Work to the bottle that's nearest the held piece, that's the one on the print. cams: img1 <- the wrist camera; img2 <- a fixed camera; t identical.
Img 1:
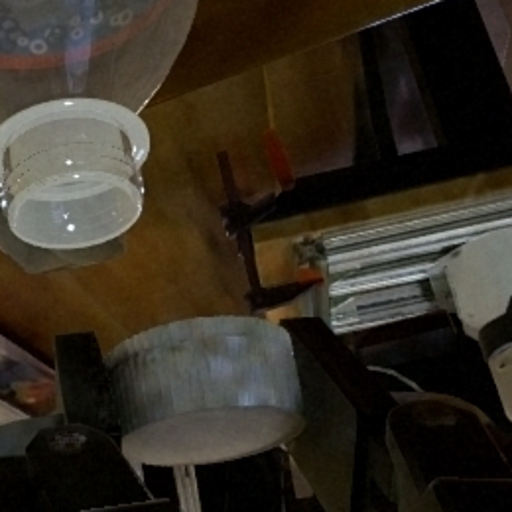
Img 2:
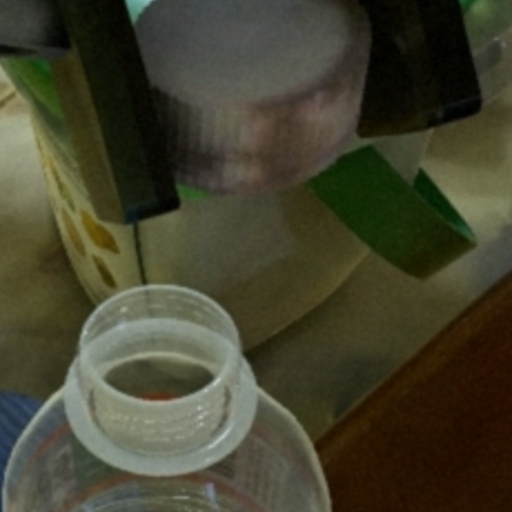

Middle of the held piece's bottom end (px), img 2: (239, 118)
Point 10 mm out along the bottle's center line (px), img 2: (157, 305)

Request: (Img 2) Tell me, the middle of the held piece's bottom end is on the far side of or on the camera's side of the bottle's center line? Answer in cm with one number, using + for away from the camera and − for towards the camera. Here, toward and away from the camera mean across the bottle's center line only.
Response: 1.5

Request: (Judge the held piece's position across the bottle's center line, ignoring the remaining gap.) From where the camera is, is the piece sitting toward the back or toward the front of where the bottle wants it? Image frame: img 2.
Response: back
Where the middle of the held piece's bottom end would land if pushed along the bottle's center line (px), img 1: (162, 180)
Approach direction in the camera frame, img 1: [-0.08, -0.89, 0.44]
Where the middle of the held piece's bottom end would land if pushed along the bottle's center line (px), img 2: (227, 274)
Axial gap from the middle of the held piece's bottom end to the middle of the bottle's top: 3.4 cm
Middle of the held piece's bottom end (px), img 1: (194, 354)

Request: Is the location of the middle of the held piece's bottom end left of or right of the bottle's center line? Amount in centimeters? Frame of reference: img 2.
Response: Right, 1.0 cm

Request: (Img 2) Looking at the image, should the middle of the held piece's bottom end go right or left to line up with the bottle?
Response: Left
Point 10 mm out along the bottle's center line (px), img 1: (81, 262)
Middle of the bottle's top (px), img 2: (157, 343)
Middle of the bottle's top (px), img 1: (75, 215)
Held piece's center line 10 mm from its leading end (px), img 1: (205, 411)
